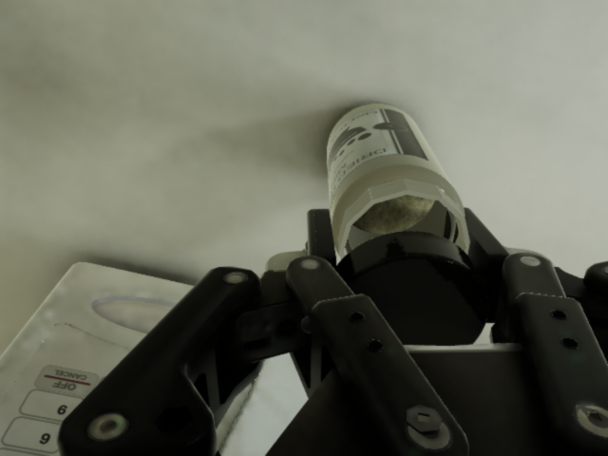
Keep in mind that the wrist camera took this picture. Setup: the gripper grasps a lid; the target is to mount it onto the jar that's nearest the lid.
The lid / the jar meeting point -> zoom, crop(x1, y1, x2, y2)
crop(220, 90, 550, 420)
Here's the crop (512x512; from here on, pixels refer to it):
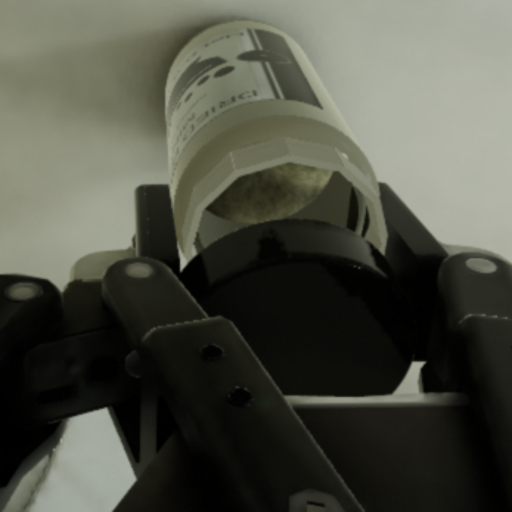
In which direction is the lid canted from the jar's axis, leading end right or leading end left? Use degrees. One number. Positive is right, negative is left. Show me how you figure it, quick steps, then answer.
Leading end at [280, 315]
10 mm back along its center line: [290, 351]
If it were straight, that would be at [288, 348]
The difference has a component of 1.0 px right
At about 5.64 px/mm, that's 1.0 / 5.64 = 0.2 mm
Its back end leans asin(0.2 / 10) = 1° that way, so its leading end points left
Answer: -1
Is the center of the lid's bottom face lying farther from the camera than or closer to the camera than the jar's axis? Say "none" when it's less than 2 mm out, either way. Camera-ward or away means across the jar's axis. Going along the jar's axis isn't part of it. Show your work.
Leading end at [280, 315], jar at [285, 248]
Gap along the axis ≈ 6.3 mm
Pushed straight on, it lands at [275, 296]
Its miss has a component of 44.5 px farther from the camera
Scale that way ≈ 4.3 px/mm
Offset = 44.5 / 4.3 = 10.3 mm
Answer: Farther
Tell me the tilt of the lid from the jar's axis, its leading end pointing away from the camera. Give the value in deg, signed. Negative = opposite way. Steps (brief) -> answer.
Leading end at [280, 315]
10 mm back along its center line: [290, 351]
If it were straight, that would be at [288, 348]
The difference has a component of 3.3 px farther from the camera
At about 4.41 px/mm, that's 3.3 / 4.41 = 0.7 mm
Its back end leans asin(0.7 / 10) = 4° that way, so its leading end points closer to the camera
Answer: -4
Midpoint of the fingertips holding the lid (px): [255, 219]
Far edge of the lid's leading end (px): [302, 395]
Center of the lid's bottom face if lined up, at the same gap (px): [291, 266]
